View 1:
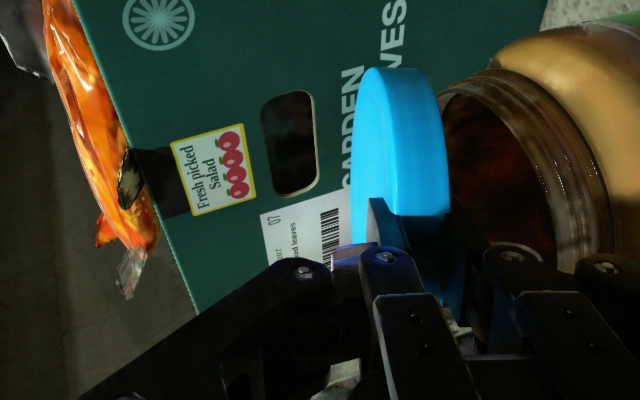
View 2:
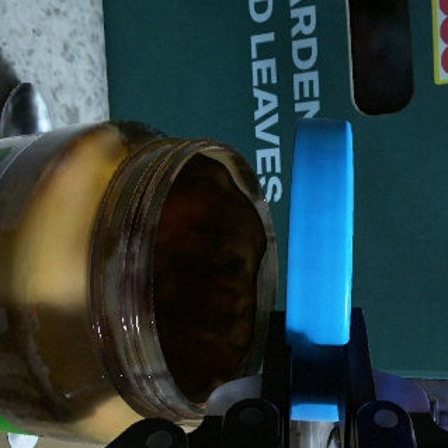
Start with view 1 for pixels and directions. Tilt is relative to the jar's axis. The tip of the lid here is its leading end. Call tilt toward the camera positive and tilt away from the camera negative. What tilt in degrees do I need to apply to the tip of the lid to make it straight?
-7°
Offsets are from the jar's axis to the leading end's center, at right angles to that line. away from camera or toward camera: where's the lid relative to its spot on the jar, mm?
away from camera, 7 mm
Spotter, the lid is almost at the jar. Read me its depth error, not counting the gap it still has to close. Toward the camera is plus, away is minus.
-7 mm
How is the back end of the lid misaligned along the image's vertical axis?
Tilted up
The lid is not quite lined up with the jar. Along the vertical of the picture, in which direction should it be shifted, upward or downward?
Downward
